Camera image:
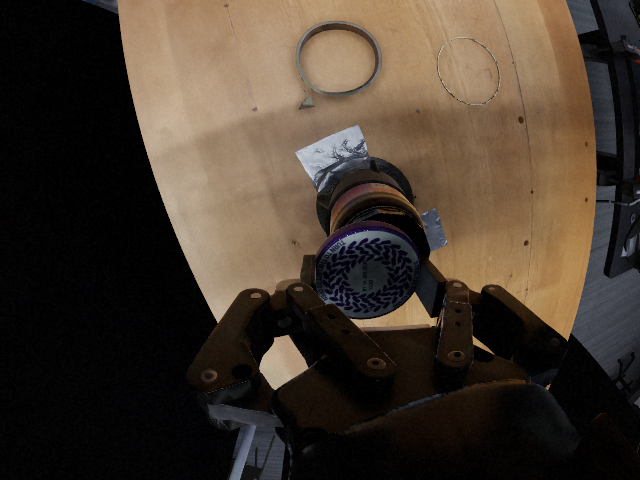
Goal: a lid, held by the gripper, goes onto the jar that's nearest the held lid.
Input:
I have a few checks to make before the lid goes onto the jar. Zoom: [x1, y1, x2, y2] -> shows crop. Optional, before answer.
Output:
[260, 180, 490, 410]
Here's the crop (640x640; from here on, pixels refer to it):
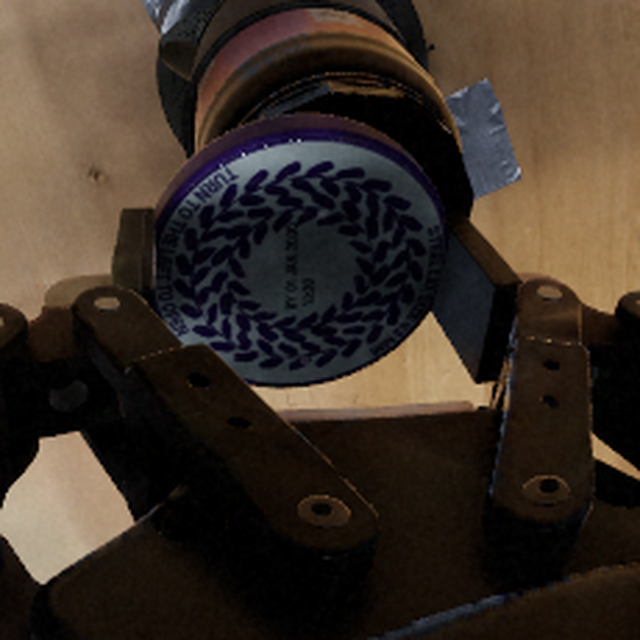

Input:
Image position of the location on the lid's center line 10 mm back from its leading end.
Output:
[302, 275]

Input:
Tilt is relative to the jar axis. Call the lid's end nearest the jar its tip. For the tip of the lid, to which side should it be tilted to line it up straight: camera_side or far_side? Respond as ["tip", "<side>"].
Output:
["tip", "far_side"]

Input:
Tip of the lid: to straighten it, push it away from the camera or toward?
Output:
Away

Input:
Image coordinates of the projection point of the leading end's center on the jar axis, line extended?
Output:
[351, 228]

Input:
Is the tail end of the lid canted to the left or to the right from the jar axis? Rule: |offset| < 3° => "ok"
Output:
ok

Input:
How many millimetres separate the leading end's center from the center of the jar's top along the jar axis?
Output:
4.8 mm

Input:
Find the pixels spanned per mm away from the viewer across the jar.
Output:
4.0

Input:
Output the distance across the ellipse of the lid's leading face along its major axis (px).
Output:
295 px

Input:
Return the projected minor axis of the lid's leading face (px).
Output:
245 px

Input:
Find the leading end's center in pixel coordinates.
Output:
[295, 249]

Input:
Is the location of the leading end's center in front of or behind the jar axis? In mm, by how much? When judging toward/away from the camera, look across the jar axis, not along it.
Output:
behind, 1.3 mm

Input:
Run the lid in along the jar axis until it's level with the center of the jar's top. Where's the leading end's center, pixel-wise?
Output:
[293, 240]

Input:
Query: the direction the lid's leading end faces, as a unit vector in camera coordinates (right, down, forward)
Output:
[-0.01, -0.45, 0.89]

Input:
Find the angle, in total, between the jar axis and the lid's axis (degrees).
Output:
6.3°
